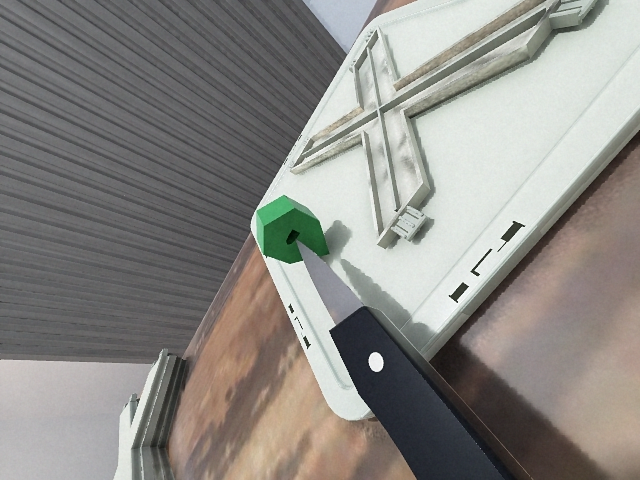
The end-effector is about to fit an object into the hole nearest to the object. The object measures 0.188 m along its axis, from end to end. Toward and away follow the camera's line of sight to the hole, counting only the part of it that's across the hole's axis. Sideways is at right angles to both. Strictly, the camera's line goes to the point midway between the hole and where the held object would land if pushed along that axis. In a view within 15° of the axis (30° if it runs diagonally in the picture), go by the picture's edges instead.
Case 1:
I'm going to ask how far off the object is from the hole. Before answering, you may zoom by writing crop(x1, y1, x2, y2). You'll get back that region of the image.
crop(260, 200, 360, 300)
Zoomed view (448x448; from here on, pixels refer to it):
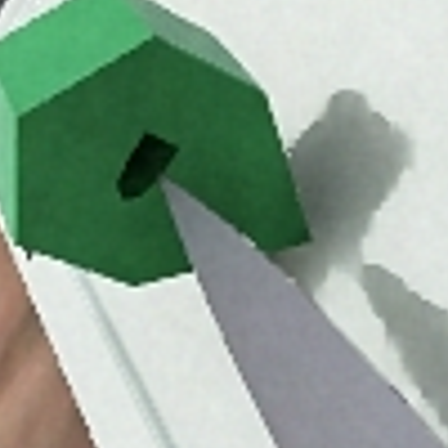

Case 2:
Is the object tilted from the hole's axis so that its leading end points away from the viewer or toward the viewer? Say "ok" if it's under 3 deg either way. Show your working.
Leading end at x=159, y=174
50 mm back along its center line: x=317, y=406
If it were straight, that would be at x=313, y=413
The difference has a component of 3.3 px toward the viewer
At about 6.14 px/mm, that's 3.3 / 6.14 = 0.5 mm
Its rear end leans asin(0.5 / 50) = 1° that way, so its leading end points away from the viewer
Answer: ok

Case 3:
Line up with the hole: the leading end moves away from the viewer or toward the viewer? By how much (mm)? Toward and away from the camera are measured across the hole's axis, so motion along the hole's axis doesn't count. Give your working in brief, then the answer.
Leading end at x=159, y=174, hole at x=143, y=170
Gap along the axis ≈ 0.4 mm
Pushed straight in, it lands at x=158, y=173
Its miss has a component of 11.0 px away from the viewer
Scale that way ≈ 5.8 px/mm
Offset = 11.0 / 5.8 = 1.9 mm
Answer: toward, 1.9 mm

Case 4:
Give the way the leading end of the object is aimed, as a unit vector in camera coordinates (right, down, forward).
[-0.41, -0.49, 0.77]

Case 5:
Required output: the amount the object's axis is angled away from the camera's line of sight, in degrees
36 deg

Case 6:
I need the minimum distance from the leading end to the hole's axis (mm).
2.5 mm
